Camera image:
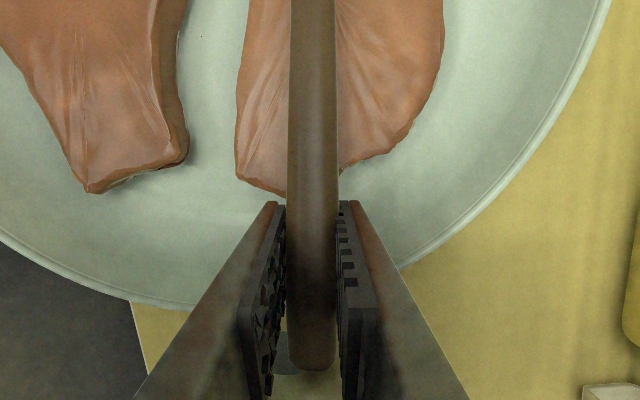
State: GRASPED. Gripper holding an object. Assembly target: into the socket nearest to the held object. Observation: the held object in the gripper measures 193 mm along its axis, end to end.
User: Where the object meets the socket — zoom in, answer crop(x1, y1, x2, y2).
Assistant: crop(120, 120, 400, 400)
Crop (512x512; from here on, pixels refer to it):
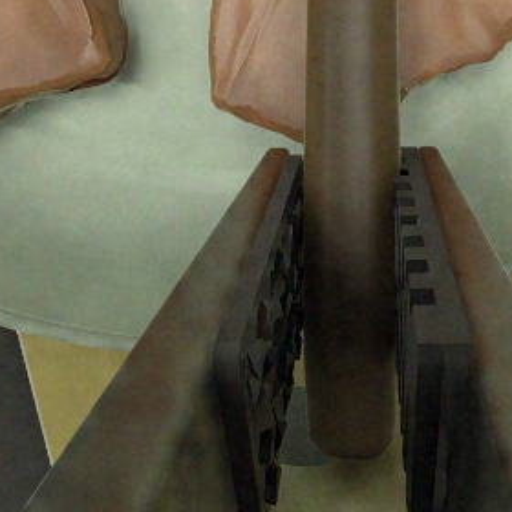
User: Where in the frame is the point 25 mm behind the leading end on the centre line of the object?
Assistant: (352,281)
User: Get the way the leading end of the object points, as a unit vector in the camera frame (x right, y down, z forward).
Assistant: [0.00, 1.00, 0.10]
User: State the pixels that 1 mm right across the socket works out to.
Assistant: 6.4
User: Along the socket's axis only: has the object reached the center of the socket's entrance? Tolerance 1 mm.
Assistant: yes
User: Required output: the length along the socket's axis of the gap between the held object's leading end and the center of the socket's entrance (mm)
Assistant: 0.5
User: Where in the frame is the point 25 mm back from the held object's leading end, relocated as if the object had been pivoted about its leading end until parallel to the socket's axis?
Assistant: (354,289)
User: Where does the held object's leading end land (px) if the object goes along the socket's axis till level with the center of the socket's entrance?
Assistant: (351,447)
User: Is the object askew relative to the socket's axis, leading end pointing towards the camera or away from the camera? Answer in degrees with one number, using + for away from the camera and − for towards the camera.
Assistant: -5.2
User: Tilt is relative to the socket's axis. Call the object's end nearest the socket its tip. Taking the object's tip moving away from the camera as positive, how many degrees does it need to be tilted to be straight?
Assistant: 5.2°
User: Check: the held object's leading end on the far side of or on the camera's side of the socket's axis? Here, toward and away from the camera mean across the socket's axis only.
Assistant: camera's side
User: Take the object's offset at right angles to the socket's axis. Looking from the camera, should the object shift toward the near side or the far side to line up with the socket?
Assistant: Far side
